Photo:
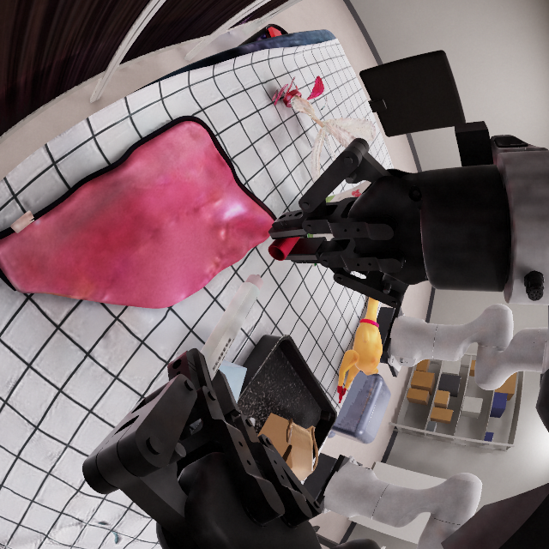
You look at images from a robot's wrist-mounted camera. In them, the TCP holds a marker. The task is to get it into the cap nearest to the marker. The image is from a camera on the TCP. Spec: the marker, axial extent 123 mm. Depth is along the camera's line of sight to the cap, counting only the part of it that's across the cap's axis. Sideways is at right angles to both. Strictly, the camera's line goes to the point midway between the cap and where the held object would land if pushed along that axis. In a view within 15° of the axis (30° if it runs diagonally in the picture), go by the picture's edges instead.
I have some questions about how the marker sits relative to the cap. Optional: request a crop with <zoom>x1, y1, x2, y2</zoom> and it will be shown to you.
<zoom>210, 230, 310, 330</zoom>
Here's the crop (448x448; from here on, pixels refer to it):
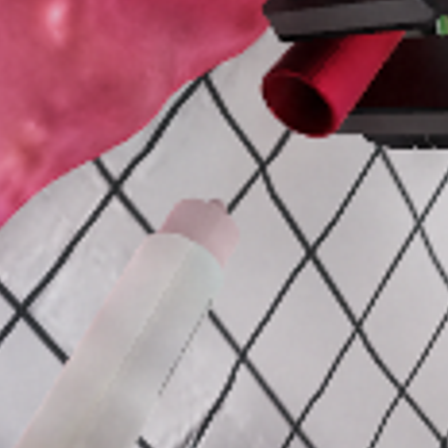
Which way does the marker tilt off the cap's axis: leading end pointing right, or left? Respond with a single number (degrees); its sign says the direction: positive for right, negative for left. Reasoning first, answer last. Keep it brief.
Leading end at (219, 201)
50 mm back along its center line: (86, 427)
If it were straight, that would be at (45, 421)
The difference has a component of 35.6 px right
At about 6.64 px/mm, that's 35.6 / 6.64 = 5.4 mm
Its rear end leans asin(5.4 / 50) = 6° that way, so its leading end points left
So: -6
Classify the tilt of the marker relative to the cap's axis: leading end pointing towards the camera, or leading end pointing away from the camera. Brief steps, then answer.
If it were straight, the marker would be seen about 60° from end-on
It's seen about 51° from end-on
Its rear end leans 60 - 51 = 9° towards the camera, so its leading end points away from the camera
So: away
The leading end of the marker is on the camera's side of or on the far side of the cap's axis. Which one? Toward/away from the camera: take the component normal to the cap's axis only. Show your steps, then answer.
Leading end at (219, 201), cap at (298, 105)
Gap along the axis ≈ 24.1 mm
Pushed straight in, it lands at (291, 112)
Its miss has a component of 9.2 px away from the camera
Scale that way ≈ 3.22 px/mm
Offset = 9.2 / 3.22 = 2.9 mm
So: far side
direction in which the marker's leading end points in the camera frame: [0.36, -0.67, 0.65]
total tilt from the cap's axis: 11 degrees
